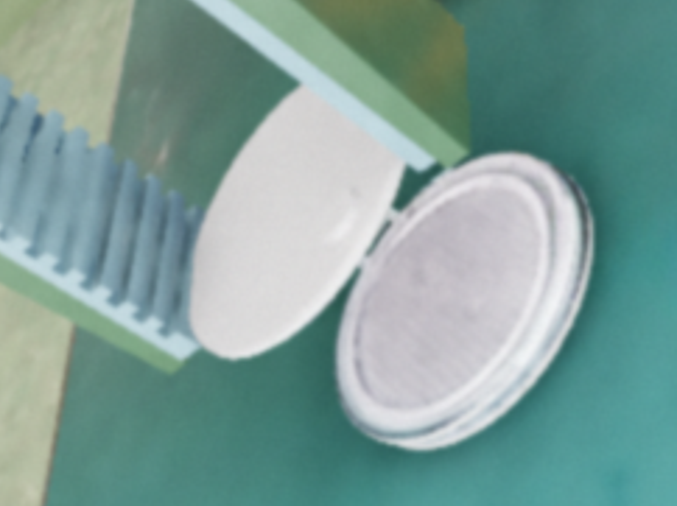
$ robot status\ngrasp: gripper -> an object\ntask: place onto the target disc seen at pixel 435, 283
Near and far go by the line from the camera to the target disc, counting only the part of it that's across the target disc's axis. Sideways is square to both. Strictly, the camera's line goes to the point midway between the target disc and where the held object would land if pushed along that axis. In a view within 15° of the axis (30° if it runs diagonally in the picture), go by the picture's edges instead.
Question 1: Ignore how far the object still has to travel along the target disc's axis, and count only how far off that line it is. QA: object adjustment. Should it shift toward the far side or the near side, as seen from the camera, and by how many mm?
Near side, 4.1 mm
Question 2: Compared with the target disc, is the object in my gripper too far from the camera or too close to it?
It's too far from the camera.
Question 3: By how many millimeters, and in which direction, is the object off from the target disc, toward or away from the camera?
4.1 mm away from the camera
